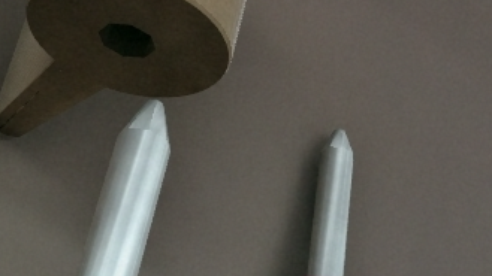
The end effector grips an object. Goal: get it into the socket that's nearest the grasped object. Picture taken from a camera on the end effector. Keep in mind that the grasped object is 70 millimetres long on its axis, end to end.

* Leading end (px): [155, 103]
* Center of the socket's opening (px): [127, 40]
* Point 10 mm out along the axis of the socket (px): [109, 99]
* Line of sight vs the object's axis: 56 deg
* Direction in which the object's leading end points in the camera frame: [0.23, -0.86, 0.46]
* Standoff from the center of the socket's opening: 8 mm
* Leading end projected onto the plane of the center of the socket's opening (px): [169, 53]
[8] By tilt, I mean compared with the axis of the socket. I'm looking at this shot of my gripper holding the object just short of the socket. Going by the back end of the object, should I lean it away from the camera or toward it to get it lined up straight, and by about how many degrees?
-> Away from the camera, 5°
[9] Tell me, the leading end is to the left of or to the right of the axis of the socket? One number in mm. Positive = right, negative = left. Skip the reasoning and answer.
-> 6
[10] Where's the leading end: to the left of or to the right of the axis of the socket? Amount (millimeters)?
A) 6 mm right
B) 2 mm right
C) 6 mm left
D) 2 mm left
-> A
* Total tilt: 5 deg
